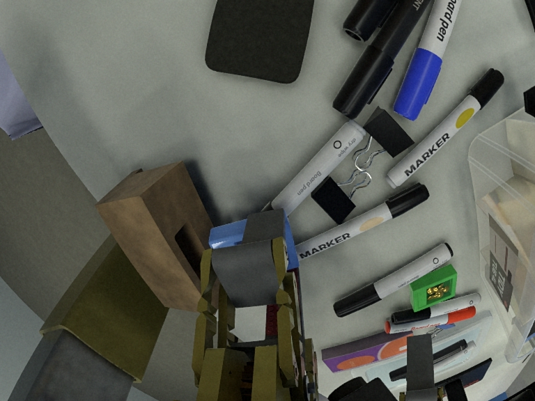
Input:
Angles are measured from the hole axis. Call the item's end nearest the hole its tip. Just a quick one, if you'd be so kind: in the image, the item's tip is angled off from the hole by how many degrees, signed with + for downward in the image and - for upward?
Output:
+13.1°
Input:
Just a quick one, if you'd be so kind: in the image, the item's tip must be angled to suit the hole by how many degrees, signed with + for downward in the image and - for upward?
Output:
-13.1°
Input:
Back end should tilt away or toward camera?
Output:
toward
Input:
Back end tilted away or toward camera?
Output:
away
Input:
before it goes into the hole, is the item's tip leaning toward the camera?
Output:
yes
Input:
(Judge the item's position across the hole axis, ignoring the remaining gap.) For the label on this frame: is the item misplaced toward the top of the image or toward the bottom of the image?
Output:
Bottom
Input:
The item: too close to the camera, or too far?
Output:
Too far
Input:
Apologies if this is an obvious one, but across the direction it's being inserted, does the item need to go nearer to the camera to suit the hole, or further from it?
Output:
nearer
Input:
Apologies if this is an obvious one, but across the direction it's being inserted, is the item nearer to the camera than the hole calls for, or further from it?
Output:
further
